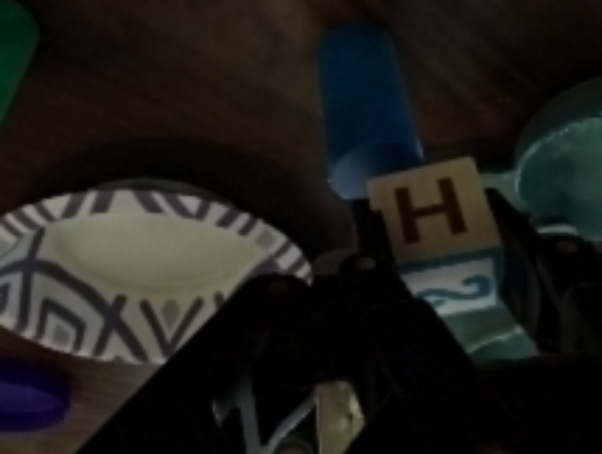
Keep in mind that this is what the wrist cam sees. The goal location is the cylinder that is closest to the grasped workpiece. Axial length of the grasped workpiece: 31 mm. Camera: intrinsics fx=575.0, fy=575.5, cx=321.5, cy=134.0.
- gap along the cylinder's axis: 8.2 mm
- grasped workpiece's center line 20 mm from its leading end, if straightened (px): (438, 255)
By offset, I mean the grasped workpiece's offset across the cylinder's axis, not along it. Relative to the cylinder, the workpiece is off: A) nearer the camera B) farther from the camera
B
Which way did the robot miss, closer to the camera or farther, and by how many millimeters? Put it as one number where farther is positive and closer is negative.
+4.6 mm
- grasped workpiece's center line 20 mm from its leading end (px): (438, 255)
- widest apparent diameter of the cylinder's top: 96 px
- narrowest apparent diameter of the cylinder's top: 61 px
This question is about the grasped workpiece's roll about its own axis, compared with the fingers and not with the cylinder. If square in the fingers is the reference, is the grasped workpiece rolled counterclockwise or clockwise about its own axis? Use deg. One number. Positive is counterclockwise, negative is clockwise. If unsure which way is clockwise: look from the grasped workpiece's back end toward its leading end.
+12
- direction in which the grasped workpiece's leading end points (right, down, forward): [-0.07, -0.70, 0.71]
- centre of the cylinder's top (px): (377, 175)
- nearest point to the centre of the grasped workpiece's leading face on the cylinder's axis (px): (381, 196)
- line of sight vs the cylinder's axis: 50°
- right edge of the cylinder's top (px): (425, 165)
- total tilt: 1°
